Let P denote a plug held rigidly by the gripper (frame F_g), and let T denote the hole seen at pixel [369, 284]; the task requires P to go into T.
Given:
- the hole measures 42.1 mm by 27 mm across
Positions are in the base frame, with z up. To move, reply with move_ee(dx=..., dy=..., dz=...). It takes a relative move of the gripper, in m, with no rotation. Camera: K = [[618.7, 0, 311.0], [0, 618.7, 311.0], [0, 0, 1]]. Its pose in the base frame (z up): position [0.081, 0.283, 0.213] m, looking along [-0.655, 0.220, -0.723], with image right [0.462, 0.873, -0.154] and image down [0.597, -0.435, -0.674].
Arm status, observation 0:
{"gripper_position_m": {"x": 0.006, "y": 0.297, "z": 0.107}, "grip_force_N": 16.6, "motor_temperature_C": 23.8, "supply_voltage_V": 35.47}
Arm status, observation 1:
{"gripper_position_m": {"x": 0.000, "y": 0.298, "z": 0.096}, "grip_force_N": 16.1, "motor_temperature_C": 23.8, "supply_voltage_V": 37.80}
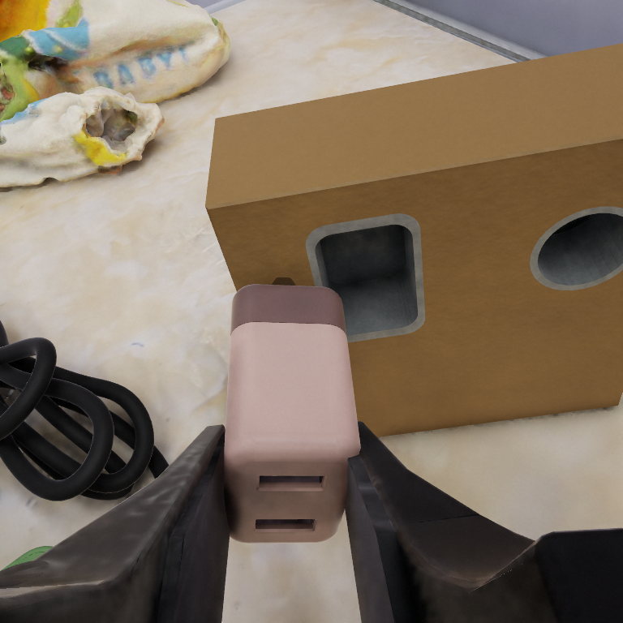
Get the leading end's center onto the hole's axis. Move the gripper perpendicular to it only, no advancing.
move_ee(dx=0.010, dy=0.022, dz=-0.009)
